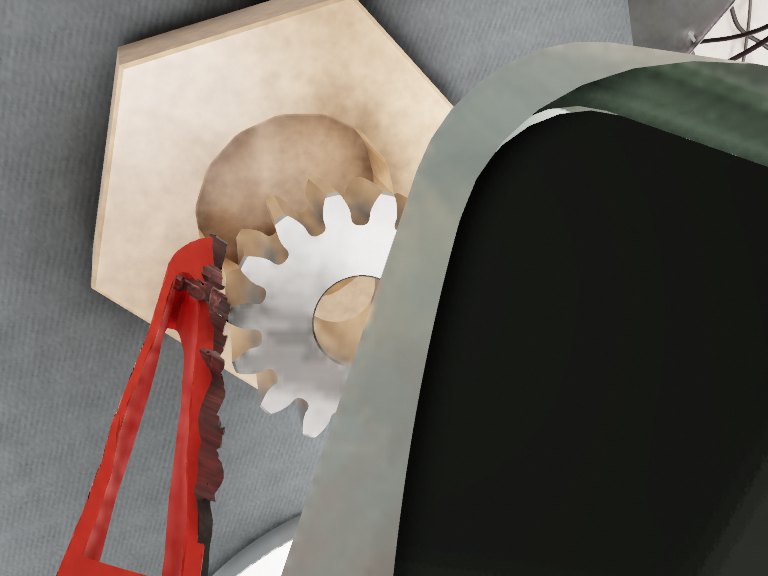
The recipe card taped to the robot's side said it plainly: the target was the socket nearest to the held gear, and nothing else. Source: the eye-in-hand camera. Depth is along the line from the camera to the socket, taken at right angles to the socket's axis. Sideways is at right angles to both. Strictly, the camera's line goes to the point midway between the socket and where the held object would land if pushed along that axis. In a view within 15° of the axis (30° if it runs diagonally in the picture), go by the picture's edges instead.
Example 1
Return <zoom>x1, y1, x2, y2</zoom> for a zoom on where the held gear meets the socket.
<zoom>40, 40, 460, 460</zoom>
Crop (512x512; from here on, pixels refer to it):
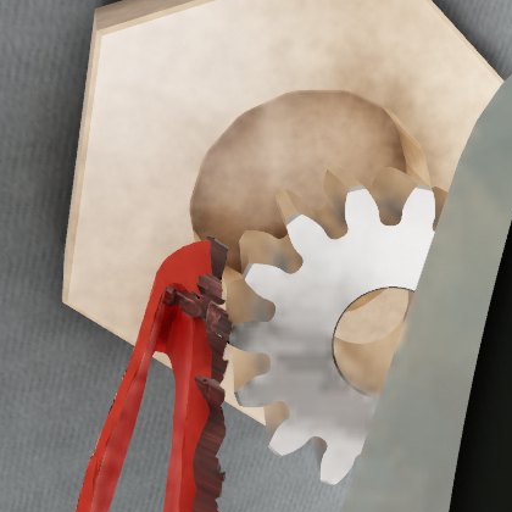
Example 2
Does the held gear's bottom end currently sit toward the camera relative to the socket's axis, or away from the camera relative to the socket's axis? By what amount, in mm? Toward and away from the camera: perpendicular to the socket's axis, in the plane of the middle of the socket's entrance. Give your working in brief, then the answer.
Leading end at (361, 297), socket at (316, 211)
Gap along the axis ≈ 20.3 mm
Pushed straight in, it lands at (331, 247)
Its miss has a component of 38.7 px away from the camera
Scale that way ≈ 5.12 px/mm
Offset = 38.7 / 5.12 = 7.6 mm
=> away, 7.6 mm
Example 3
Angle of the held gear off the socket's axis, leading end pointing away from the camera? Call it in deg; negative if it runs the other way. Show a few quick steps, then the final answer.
If it were straight, the held gear would be seen about 31° from end-on
It's seen about 16° from end-on
Its back end leans 31 - 16 = 15° toward the camera, so its leading end points away from the camera
=> +15
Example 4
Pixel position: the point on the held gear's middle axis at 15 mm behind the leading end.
(377, 322)
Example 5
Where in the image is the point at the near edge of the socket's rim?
(252, 106)
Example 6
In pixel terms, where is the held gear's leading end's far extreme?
(425, 401)
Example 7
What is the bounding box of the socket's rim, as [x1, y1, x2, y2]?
[190, 90, 431, 320]
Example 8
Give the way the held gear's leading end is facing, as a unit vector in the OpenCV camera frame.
[-0.21, -0.24, 0.95]
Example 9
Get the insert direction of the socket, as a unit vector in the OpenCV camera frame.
[-0.32, -0.45, 0.83]
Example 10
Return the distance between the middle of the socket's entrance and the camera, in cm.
15.4 cm
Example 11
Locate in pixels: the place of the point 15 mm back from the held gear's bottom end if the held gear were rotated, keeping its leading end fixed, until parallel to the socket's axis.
(389, 343)
